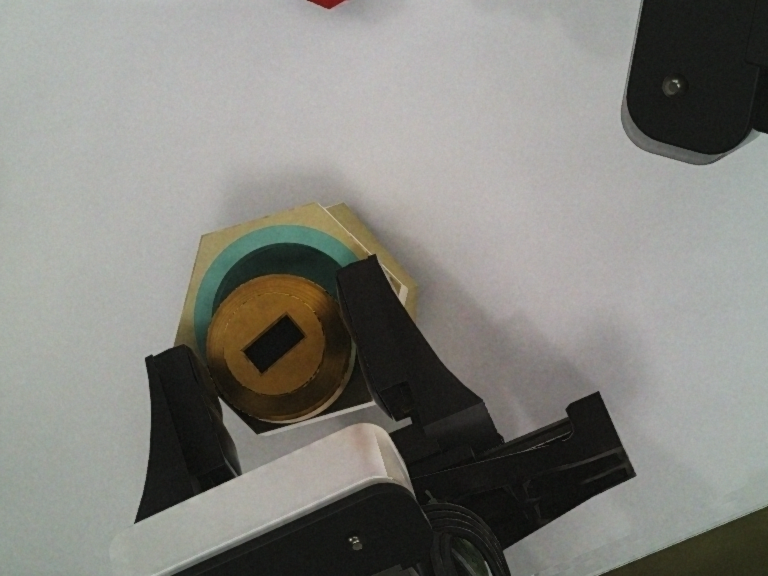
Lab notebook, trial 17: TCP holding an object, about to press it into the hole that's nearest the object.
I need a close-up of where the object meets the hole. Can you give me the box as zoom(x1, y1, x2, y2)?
zoom(40, 156, 460, 576)
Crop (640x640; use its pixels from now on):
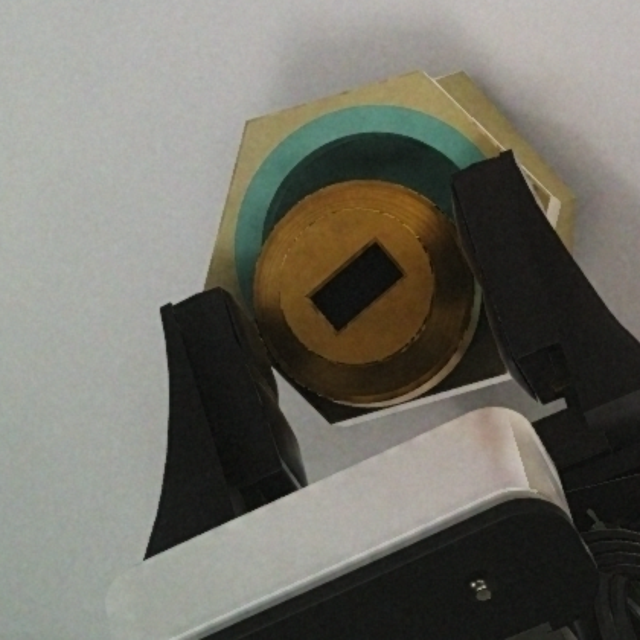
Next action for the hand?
Tilt the object's tail end 2.1 degrees to the right and 3.7 degrees toward the bottom of the picture, pivoting on its leading end. Shift the object 10 mm toward the top of the picture. Then guide it straight in.
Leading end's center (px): [370, 296]
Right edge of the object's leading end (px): [481, 295]
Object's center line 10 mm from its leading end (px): [362, 290]
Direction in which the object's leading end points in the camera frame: [0.13, 0.13, 0.98]
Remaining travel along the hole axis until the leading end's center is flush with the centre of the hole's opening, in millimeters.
Hard to tell from nearly end-on: probably 0 to 63 mm. A look from the side would settle it.
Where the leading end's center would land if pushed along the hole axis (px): [372, 296]
